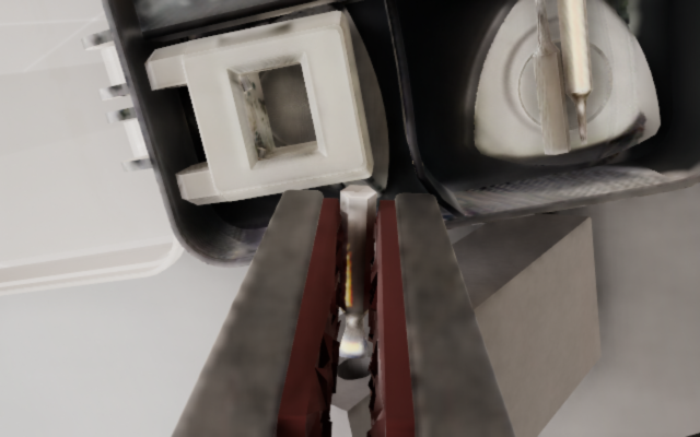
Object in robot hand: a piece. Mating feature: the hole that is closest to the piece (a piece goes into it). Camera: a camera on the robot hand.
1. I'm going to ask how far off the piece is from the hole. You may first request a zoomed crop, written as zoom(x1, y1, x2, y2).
zoom(240, 187, 490, 437)
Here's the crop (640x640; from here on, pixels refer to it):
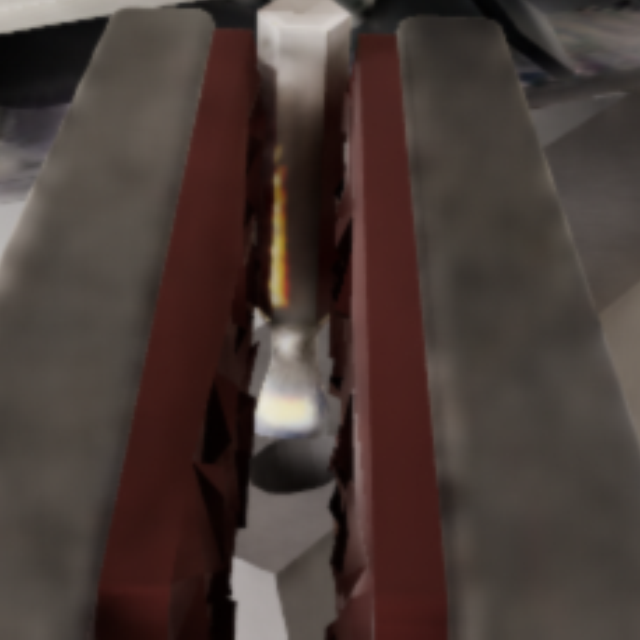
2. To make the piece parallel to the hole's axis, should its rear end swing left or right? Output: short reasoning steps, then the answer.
Leading end at (292, 434)
20 mm back along its center line: (301, 139)
If it were straight, that would be at (223, 113)
The difference has a component of 68.6 px right
At about 18.86 px/mm, that's 68.6 / 18.86 = 3.6 mm
Its rear end leans asin(3.6 / 20) = 10° that way, so its leading end points left
So: Left
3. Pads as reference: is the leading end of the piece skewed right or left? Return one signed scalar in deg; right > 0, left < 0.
0
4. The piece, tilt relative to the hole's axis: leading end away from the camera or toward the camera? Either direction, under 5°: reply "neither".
Away
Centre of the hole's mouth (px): (298, 462)
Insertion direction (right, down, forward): [0.19, 0.94, 0.27]
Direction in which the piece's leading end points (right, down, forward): [-0.02, 0.88, 0.47]
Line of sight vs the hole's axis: 59°
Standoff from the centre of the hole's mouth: 1.8 mm
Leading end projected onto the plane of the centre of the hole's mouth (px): (298, 461)
